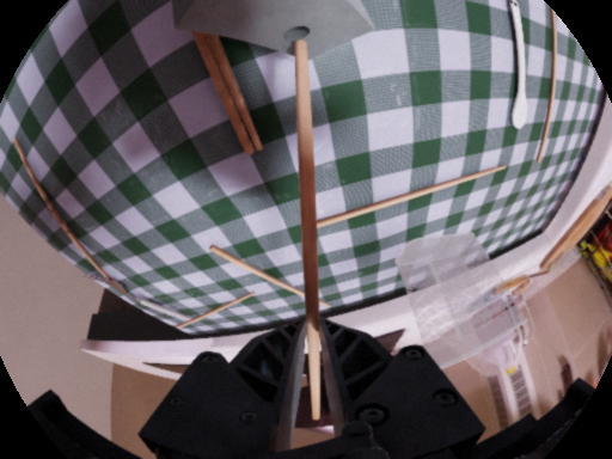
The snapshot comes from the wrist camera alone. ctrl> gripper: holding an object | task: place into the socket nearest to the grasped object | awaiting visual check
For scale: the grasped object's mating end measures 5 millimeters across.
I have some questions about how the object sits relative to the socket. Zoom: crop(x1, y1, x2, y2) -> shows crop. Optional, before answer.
crop(260, 20, 380, 140)
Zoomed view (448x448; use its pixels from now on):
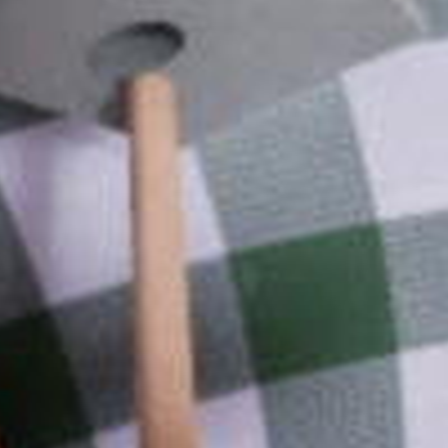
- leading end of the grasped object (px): [149, 77]
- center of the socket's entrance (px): [135, 50]
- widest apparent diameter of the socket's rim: 101 px
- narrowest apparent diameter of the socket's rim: 50 px
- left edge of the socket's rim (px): [86, 66]
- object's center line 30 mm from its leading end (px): [163, 361]
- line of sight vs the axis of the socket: 56°
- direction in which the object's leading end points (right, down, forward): [-0.04, -0.93, -0.35]
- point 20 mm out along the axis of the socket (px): [196, 217]
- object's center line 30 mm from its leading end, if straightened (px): [242, 343]
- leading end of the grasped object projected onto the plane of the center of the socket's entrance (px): [142, 59]

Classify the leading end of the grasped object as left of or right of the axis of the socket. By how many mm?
right, 0.3 mm

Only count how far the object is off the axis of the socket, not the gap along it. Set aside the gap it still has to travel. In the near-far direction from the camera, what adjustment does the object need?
Move it nearer the camera.

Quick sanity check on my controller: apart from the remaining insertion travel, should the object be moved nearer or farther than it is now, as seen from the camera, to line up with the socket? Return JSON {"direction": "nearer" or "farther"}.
{"direction": "nearer"}

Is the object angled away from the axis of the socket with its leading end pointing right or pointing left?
right

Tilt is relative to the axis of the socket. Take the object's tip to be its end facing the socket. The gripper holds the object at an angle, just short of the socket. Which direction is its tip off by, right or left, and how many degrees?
Right, 14 degrees

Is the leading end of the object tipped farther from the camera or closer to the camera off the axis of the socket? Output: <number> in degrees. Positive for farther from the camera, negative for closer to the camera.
-4

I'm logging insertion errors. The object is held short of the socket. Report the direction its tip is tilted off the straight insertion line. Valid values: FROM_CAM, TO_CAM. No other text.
TO_CAM
